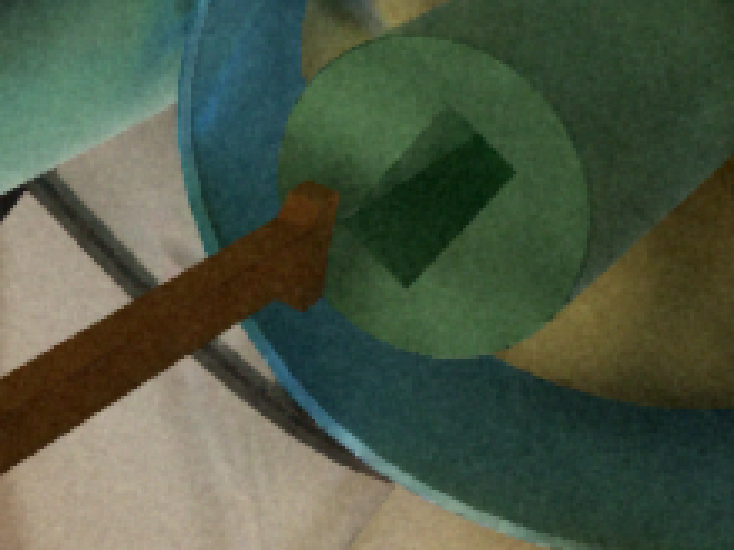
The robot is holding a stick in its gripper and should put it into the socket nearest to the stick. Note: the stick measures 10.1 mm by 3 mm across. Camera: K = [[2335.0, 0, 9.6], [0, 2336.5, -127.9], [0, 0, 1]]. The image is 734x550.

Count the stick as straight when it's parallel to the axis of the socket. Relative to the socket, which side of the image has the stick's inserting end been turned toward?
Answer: Right
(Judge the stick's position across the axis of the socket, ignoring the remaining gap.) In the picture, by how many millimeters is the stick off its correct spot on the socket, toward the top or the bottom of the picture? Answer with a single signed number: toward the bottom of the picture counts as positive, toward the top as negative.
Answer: +4.3 mm
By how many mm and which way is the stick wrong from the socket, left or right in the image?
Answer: 8.9 mm left
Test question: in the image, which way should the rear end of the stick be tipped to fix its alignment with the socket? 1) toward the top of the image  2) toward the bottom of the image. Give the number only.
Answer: 1
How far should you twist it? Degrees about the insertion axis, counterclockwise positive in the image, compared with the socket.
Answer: -29
